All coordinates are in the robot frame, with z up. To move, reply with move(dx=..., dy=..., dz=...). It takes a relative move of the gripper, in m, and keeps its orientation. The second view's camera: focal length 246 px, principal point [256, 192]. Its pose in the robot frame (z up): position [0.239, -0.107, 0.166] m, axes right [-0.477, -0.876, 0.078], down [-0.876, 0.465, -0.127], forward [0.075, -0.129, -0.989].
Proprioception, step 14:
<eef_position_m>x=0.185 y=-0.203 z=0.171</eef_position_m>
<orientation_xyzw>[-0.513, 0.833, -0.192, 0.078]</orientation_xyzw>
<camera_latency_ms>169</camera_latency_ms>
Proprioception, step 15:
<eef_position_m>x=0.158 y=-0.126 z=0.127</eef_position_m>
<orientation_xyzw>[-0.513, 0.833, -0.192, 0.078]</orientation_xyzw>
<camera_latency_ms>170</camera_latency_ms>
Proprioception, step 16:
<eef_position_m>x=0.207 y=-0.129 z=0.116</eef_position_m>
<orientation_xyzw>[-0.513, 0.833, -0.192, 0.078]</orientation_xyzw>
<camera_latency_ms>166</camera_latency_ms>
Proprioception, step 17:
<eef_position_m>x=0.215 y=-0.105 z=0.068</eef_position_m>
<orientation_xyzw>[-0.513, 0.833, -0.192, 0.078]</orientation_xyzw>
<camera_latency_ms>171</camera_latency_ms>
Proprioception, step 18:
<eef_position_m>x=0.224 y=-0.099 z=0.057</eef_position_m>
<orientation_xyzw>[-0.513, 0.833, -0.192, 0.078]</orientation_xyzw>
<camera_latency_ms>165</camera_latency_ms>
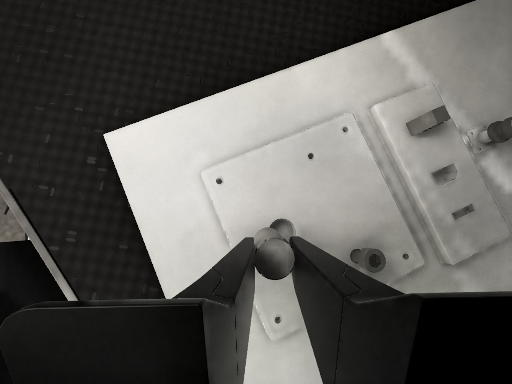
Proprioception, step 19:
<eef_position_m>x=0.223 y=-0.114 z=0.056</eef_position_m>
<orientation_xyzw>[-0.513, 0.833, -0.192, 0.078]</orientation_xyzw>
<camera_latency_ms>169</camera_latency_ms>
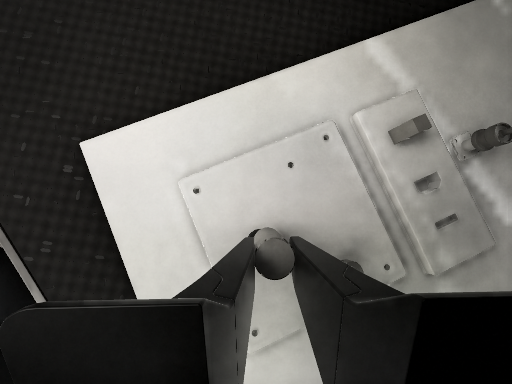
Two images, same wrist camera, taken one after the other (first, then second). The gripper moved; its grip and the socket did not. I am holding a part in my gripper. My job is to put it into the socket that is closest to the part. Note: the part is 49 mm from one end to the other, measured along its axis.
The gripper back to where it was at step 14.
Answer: move(dx=-0.038, dy=-0.089, dz=0.115)

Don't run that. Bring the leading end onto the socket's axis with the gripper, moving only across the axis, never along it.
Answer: move(dx=0.000, dy=0.004, dz=0.000)

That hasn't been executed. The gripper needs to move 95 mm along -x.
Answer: move(dx=-0.095, dy=0.000, dz=0.000)
